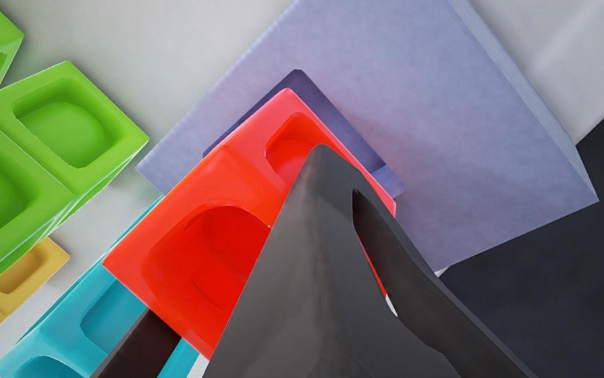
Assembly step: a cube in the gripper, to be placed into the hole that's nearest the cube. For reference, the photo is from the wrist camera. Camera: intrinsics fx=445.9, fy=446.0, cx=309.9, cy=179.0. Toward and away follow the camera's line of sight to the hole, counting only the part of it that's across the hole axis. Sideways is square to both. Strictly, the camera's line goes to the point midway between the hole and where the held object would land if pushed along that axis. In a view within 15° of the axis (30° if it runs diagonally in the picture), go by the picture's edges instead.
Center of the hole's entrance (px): (298, 171)
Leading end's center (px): (290, 191)
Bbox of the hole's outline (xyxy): [199, 65, 408, 252]
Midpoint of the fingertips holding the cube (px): (271, 212)
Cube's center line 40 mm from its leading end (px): (240, 275)
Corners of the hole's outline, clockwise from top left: (199, 155), (298, 65), (408, 189), (299, 252)
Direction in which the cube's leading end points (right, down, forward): [0.22, -0.42, 0.88]
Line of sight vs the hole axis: 36 degrees
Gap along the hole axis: 7.1 mm
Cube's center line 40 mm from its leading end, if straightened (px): (232, 292)
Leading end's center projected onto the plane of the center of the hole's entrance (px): (297, 178)
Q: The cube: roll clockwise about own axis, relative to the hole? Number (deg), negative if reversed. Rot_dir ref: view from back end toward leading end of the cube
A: -2
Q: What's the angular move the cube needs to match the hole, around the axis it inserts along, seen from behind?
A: 2 degrees clockwise
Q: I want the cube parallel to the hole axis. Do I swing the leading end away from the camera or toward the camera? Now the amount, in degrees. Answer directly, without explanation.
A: Toward, 8 degrees
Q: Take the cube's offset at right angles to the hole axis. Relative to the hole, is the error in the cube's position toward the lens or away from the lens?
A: Away from the lens
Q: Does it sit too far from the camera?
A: Yes.
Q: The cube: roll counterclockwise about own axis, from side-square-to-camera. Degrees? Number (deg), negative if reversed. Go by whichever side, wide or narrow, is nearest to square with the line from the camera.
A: -17
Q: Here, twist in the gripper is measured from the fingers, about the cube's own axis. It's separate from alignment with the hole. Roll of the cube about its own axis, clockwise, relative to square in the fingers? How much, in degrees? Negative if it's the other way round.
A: 0
